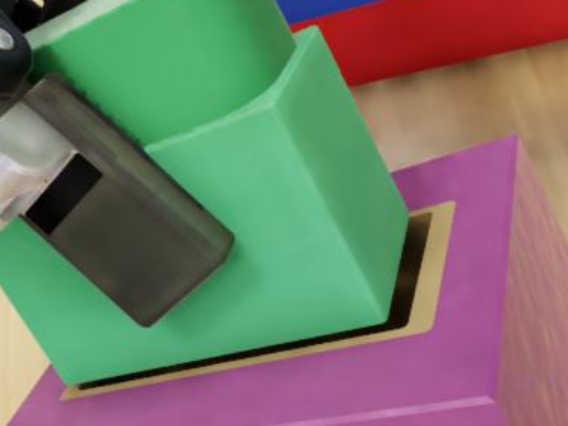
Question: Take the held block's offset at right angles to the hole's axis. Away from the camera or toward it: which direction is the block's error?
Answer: Away from the camera.
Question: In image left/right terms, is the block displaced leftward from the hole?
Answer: Yes
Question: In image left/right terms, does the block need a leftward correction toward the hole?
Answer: No
